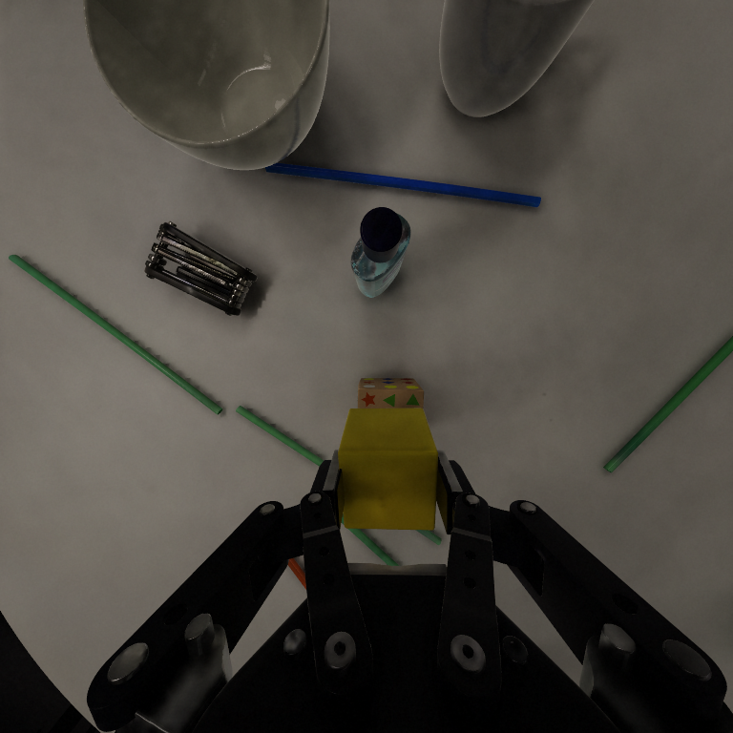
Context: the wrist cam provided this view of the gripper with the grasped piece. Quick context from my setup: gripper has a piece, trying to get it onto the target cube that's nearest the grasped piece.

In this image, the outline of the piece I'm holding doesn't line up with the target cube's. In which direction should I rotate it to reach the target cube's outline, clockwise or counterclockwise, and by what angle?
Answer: Clockwise, 3.0°.

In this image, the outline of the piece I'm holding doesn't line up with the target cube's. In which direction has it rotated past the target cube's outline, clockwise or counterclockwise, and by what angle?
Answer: Counterclockwise, 3.0°.

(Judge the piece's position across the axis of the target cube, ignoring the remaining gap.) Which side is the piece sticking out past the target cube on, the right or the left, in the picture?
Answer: left

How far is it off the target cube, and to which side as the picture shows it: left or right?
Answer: 4.0 mm to the left

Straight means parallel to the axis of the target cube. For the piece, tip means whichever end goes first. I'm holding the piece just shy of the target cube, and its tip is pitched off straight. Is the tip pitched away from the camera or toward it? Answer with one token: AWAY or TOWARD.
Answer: TOWARD

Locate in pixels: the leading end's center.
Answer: [386, 439]

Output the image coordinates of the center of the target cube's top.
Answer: [389, 421]

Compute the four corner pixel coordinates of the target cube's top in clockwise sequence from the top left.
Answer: [357, 388], [424, 390], [420, 454], [356, 451]

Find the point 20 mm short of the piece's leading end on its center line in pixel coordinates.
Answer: [387, 457]

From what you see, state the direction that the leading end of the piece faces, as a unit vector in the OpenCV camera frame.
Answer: [0.05, -0.30, 0.95]

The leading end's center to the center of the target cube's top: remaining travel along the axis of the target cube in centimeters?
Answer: 3.47 cm

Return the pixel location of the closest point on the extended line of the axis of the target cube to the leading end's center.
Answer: [392, 438]

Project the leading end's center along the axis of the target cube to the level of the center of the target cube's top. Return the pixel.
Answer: [385, 422]
